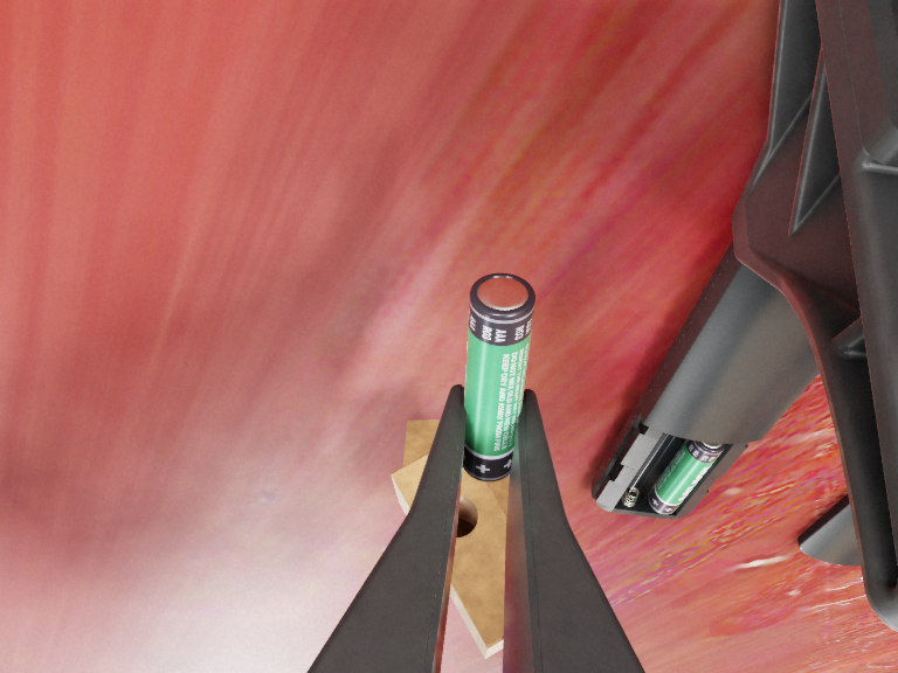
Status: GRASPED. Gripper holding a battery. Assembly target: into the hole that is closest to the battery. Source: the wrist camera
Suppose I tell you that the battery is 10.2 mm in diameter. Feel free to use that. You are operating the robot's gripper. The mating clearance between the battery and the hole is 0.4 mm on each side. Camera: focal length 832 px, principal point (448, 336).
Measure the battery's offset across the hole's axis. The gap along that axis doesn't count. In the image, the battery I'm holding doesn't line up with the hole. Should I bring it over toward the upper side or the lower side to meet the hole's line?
upper

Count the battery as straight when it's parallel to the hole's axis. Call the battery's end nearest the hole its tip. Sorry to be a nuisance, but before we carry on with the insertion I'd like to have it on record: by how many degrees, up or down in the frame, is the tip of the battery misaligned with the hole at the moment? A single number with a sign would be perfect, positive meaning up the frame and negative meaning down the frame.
-20°

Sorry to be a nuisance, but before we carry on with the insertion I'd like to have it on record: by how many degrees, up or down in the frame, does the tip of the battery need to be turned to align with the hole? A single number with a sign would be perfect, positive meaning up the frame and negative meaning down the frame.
+20°

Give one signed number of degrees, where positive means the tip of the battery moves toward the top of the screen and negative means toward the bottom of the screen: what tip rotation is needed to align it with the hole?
20

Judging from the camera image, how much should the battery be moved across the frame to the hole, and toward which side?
7 mm toward the left

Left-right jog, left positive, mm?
7 mm

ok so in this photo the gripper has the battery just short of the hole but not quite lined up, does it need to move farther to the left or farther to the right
farther to the left

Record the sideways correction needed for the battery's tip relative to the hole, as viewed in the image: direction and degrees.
Right, 2°

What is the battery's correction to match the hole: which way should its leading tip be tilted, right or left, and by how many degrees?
Right, 2 degrees

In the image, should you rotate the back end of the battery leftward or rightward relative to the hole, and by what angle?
Leftward, 2°
